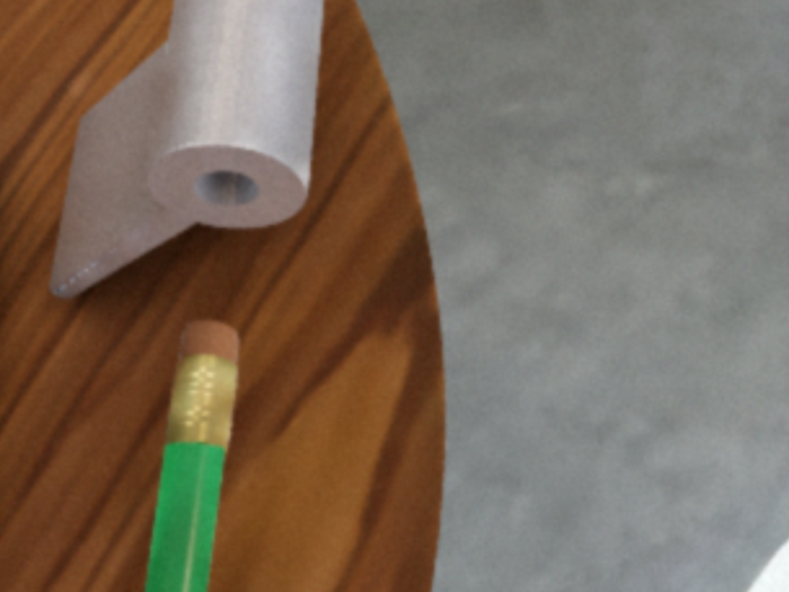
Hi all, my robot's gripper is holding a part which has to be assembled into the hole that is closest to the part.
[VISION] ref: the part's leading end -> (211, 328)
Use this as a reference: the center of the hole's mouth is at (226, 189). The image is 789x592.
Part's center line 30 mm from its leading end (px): (186, 525)
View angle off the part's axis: 65.9°
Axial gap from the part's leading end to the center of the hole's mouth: 26.5 mm
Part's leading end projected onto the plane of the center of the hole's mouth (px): (230, 177)

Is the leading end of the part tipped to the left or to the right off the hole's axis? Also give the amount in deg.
Right, 0.5°

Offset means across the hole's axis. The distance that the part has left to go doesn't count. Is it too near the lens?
Yes

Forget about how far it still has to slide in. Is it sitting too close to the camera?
Yes

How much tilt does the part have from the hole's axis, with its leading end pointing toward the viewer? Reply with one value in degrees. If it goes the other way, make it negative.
0.9
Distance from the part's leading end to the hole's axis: 3.7 mm
